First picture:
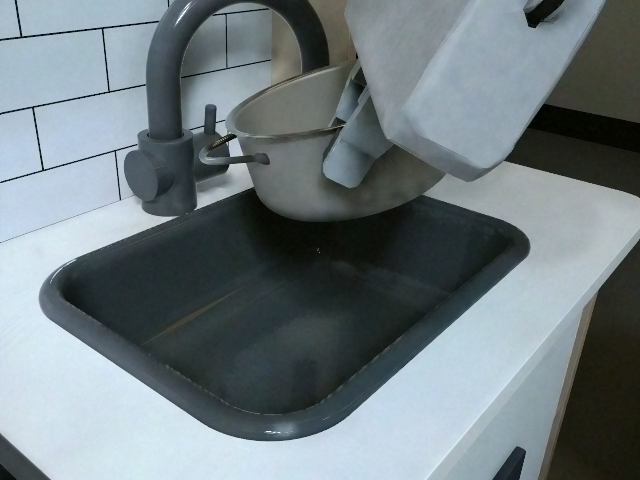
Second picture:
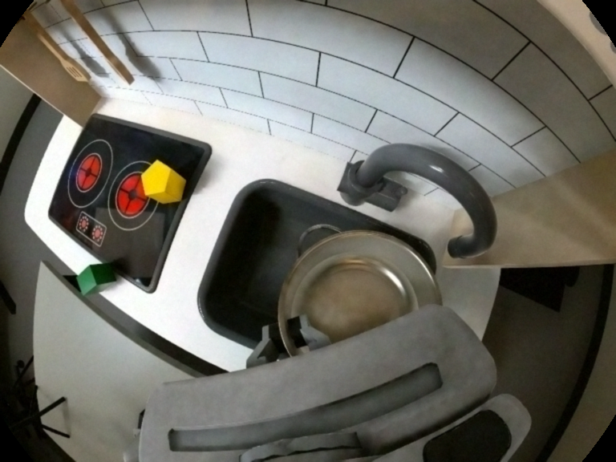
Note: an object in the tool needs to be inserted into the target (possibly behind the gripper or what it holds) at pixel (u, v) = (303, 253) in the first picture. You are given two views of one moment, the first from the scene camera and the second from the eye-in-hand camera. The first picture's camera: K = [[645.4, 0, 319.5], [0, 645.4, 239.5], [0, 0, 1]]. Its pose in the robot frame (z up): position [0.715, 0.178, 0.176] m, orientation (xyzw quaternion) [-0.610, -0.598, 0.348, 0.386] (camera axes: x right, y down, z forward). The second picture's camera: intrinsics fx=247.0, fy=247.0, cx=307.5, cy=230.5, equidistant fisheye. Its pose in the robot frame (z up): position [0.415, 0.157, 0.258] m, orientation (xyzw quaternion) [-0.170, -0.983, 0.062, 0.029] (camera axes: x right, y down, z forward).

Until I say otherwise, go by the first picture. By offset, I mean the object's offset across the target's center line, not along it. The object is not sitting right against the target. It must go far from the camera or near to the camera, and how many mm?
Near to the camera, by 19.8 mm.
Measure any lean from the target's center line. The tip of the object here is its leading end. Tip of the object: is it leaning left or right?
Right.
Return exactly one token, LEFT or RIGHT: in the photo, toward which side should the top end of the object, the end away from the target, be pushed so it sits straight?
RIGHT
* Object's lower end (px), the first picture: [359, 181]
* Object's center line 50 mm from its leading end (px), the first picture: [338, 94]
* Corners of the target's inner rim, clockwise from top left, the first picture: [30, 278], [315, 163], [528, 232], [278, 439]
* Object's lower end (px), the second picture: [355, 315]
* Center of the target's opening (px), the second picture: [321, 287]
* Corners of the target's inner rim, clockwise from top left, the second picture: [252, 175], [437, 250], [385, 384], [196, 316]
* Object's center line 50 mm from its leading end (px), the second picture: [364, 310]
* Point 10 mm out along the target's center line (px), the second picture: [322, 288]
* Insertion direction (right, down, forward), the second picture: [-0.04, 0.13, 0.99]
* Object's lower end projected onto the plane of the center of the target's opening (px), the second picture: [347, 308]
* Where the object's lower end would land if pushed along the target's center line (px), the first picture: [355, 239]
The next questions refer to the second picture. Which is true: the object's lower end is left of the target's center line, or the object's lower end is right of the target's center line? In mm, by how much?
Right, 26.7 mm
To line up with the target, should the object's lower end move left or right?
Left
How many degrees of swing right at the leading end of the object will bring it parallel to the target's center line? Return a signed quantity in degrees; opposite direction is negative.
-5.1
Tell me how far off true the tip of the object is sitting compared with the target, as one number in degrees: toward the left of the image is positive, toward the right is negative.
-5.1°
